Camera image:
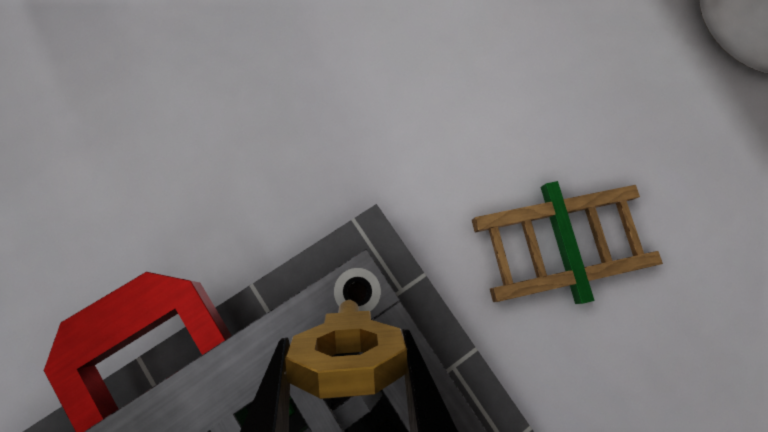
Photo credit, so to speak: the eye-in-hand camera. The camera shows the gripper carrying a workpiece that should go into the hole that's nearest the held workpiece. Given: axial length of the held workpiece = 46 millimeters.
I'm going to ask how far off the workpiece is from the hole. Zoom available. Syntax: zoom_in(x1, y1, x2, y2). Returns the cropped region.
zoom_in(310, 230, 420, 340)
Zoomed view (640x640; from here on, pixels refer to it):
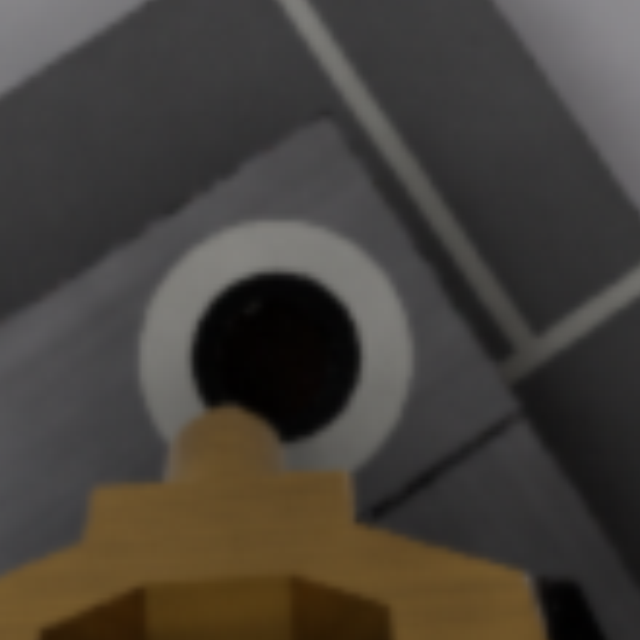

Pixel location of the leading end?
(227, 439)

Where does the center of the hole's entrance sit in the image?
(276, 357)

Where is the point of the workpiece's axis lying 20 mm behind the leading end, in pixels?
(222, 594)

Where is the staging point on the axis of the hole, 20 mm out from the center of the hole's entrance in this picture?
(287, 337)

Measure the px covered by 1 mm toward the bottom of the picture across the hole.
18.4

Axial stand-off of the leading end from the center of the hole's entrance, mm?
Unclear from nearly end-on: roughly 5 to 20 mm. A look from the side would settle it.

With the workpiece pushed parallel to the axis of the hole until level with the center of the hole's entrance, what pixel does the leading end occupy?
(226, 441)

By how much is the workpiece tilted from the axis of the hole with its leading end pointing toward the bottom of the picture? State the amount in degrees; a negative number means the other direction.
-20

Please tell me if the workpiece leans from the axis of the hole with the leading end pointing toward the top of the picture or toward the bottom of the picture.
up

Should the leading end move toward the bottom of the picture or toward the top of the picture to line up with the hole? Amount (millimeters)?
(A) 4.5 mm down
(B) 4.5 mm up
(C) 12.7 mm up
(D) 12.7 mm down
B

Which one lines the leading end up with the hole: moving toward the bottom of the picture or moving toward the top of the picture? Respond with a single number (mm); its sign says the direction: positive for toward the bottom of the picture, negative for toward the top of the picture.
-4.5
